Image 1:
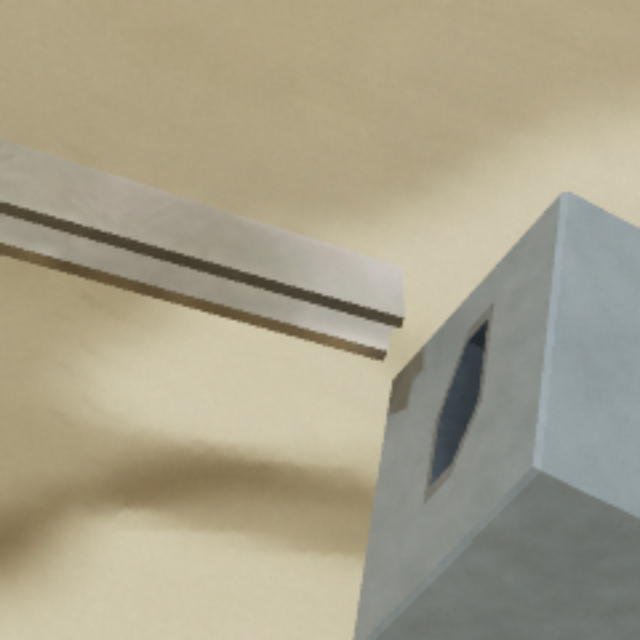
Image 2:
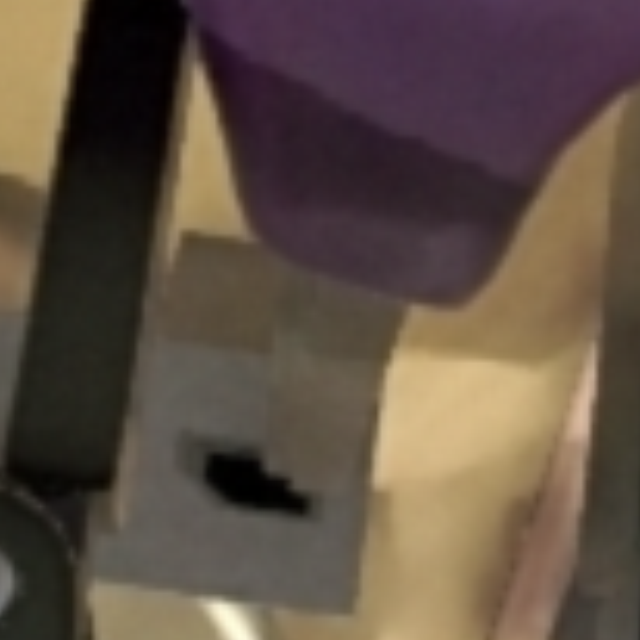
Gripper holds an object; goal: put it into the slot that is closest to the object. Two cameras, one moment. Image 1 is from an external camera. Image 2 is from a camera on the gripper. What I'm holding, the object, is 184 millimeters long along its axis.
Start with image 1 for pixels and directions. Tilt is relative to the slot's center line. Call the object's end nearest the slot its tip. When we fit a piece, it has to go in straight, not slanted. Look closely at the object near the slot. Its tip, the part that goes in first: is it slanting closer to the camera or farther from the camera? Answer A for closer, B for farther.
A
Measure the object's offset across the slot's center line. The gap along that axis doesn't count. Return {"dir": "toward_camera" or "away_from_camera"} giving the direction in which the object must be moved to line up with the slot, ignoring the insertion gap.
{"dir": "toward_camera"}
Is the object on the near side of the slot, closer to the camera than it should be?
No
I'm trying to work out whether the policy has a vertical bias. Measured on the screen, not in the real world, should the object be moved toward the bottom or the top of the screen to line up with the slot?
Bottom
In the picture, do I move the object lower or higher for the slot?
Move it lower in the picture.
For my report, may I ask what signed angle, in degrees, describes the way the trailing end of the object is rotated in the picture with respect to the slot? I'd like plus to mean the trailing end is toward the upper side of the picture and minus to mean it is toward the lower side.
-9.8°
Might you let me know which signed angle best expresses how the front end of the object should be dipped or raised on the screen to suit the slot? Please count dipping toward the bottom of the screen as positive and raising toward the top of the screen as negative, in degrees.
+9.8°
